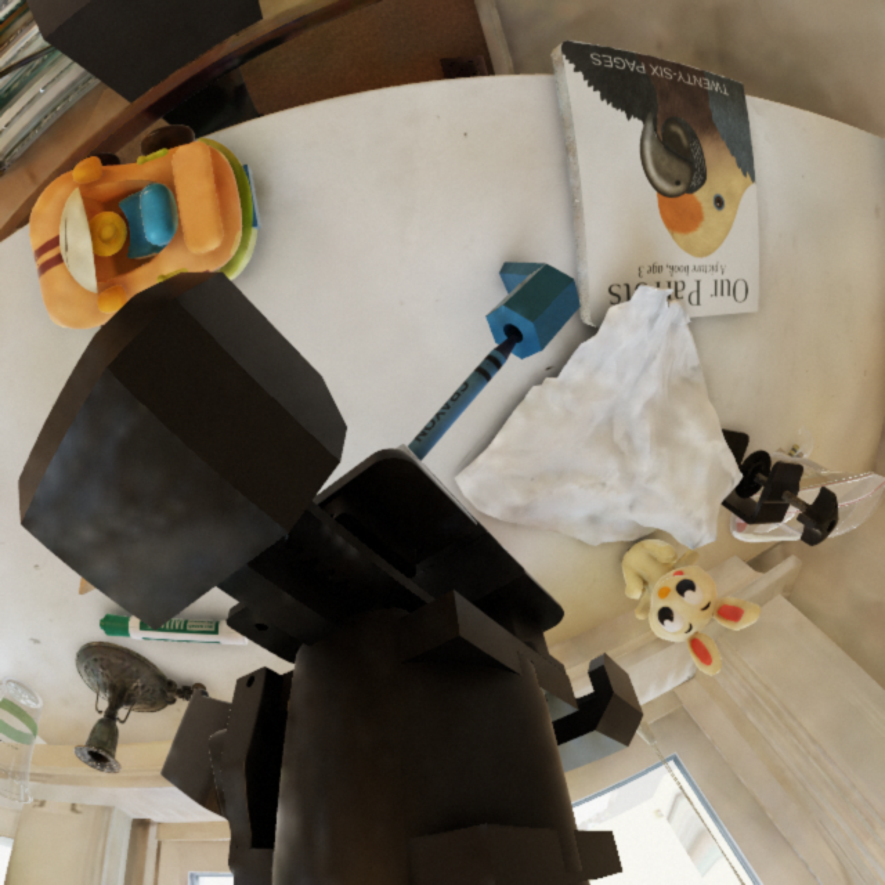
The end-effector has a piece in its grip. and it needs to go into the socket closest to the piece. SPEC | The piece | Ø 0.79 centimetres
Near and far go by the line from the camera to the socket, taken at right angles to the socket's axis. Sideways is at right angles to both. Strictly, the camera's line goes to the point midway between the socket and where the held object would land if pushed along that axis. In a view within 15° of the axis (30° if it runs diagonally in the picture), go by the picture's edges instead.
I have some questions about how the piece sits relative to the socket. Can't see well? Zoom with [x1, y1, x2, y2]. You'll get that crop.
[430, 270, 570, 410]
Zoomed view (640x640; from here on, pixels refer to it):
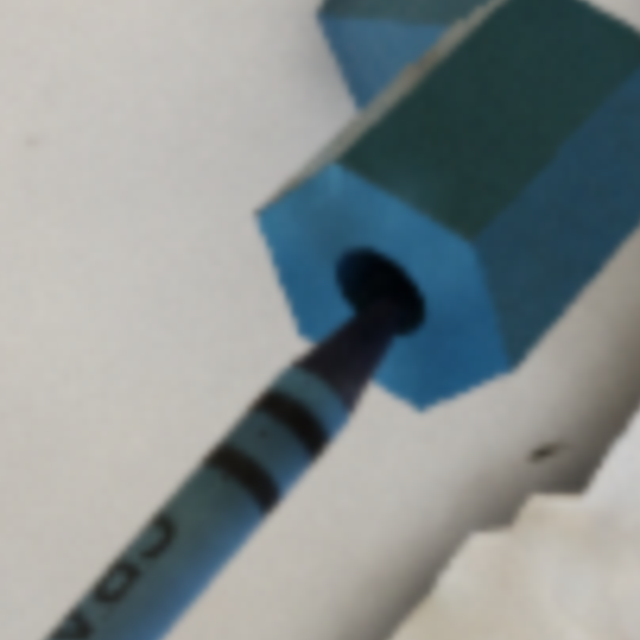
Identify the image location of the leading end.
[391, 309]
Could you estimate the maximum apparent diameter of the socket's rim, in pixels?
107
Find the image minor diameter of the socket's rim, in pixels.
65
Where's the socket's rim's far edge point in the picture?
[358, 315]
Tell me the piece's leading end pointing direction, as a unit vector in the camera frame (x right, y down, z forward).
[0.63, -0.74, 0.23]
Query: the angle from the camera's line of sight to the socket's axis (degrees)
52
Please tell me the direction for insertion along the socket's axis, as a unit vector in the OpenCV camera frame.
[0.62, -0.69, 0.37]
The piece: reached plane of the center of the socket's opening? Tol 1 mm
yes
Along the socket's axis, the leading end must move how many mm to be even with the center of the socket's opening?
0.4 mm
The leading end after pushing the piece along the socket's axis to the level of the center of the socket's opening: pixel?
[393, 306]
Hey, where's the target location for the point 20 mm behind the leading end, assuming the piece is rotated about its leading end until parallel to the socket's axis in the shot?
[270, 437]
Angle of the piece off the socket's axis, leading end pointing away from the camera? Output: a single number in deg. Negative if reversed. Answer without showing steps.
-9
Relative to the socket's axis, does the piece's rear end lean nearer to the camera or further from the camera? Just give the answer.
further
